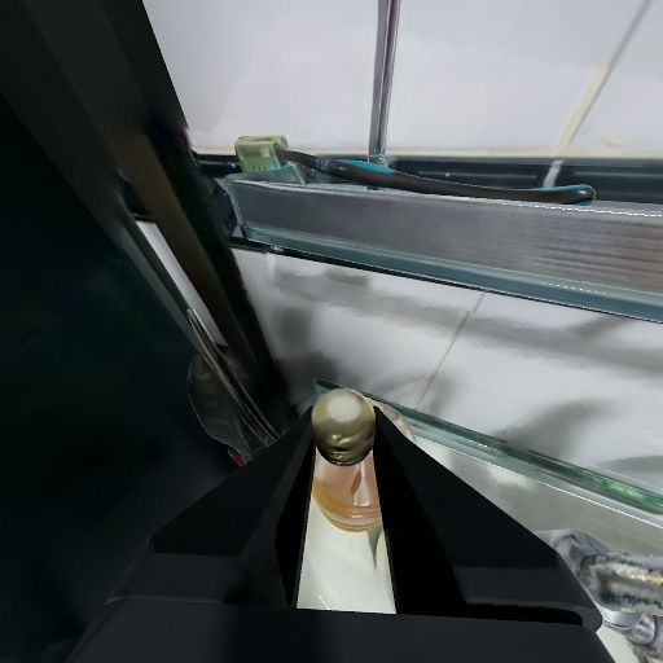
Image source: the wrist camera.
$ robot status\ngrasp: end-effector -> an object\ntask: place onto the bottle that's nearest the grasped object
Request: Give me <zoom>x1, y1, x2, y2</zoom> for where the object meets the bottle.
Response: <zoom>290, 390, 430, 530</zoom>
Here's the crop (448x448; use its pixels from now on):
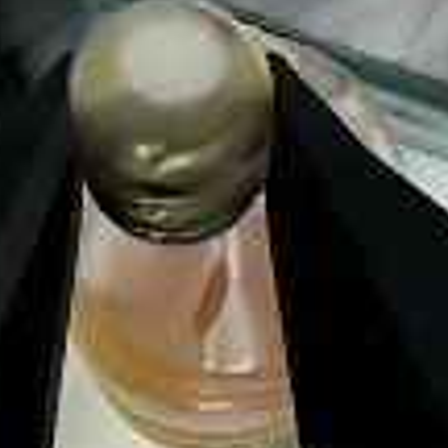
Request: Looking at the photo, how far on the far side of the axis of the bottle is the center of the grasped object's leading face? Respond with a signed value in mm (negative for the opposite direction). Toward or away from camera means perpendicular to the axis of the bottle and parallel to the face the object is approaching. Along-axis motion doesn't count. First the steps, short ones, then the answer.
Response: Bottom at [172, 138], bottle at [239, 86]
Gap along the axis ≈ 5.2 mm
Pushed straight on, it lands at [172, 151]
Its miss has a component of 74.6 px towards the camera
Scale that way ≈ 6.27 px/mm
Offset = 74.6 / 6.27 = 11.9 mm
Answer: -11.9
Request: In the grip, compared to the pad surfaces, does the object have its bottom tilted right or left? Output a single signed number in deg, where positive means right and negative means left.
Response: 0
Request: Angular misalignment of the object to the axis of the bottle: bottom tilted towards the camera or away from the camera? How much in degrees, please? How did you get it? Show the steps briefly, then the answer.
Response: If it were straight, the object would be seen about 20° from end-on
It's seen about 20° from end-on
Its top leans 20 - 20 = 0°
Answer: 0°
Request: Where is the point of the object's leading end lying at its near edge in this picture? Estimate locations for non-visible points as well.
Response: [158, 246]
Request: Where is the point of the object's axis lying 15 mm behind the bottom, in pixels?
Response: [172, 96]
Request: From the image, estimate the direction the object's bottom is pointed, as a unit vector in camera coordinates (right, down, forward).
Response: [0.04, 0.71, 0.70]
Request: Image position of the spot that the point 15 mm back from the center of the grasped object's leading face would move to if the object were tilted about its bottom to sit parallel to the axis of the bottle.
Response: [173, 98]
